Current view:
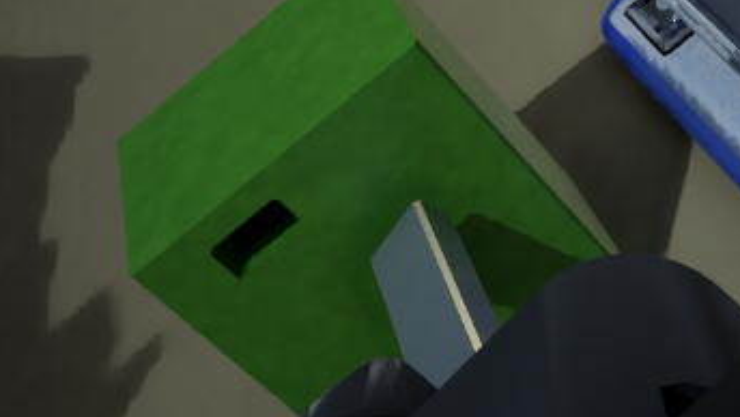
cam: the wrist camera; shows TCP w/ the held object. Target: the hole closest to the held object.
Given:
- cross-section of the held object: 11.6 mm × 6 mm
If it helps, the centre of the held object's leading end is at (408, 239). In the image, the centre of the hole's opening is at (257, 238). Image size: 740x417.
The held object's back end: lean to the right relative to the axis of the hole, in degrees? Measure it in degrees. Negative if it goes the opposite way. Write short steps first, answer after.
Leading end at (408, 239)
20 mm back along its center line: (443, 326)
If it were straight, that would be at (445, 324)
The difference has a component of 2.4 px to the left
At about 7.99 px/mm, that's 2.4 / 7.99 = 0.3 mm
Its back end leans asin(0.3 / 20) = 1° that way, so its leading end points to the right
Final answer: -1

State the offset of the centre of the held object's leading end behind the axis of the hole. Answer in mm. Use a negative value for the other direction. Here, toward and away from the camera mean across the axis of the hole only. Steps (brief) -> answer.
Leading end at (408, 239), hole at (257, 238)
Gap along the axis ≈ 4.7 mm
Pushed straight in, it lands at (401, 221)
Its miss has a component of 30.5 px away from the viewer
Scale that way ≈ 5.98 px/mm
Offset = 30.5 / 5.98 = 5.1 mm
Final answer: 5.1

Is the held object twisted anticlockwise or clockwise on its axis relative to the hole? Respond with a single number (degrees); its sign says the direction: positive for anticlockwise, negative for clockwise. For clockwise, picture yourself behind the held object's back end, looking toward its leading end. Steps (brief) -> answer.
Across its leading end, its midline runs from (385, 270) to (433, 207)
Matched to the hole, that would run from (376, 264) to (441, 213)
So it's rolled about 17° anticlockwise
Final answer: 17

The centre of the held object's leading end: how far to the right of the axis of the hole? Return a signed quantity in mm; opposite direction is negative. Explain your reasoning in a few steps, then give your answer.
Leading end at (408, 239), hole at (257, 238)
Gap along the axis ≈ 4.7 mm
Pushed straight in, it lands at (401, 221)
Its miss has a component of 142.0 px to the right
Scale that way ≈ 7.2 px/mm
Offset = 142.0 / 7.2 = 19.7 mm
Final answer: 19.7

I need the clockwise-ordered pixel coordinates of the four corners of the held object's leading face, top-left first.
(415, 198), (450, 215), (402, 278), (367, 262)

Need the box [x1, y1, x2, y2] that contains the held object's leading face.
[367, 198, 450, 278]

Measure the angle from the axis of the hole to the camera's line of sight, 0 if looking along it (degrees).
33°

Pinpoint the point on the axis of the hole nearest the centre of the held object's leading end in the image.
(261, 257)
